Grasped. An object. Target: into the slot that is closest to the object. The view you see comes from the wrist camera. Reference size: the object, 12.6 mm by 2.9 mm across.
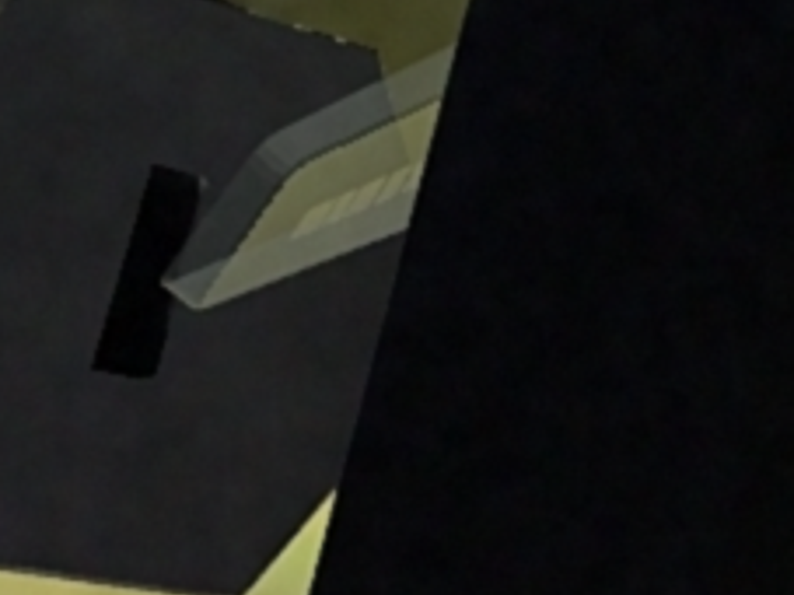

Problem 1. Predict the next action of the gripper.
Tilt the object's back end 14° toward the viewer, pivoting on its leading end. Roll it 23° anticlockwise, as seen from its back end. Shift the object 0.8 mm toward the bottom of the picture and 2.8 mm toward the viewer. Then guide it straight in.
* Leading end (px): (226, 225)
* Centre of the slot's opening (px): (153, 271)
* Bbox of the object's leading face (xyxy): [152, 140, 293, 317]
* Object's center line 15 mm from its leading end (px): (359, 165)
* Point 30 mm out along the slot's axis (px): (304, 208)
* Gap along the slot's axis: 8.5 mm
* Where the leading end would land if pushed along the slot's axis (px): (188, 242)
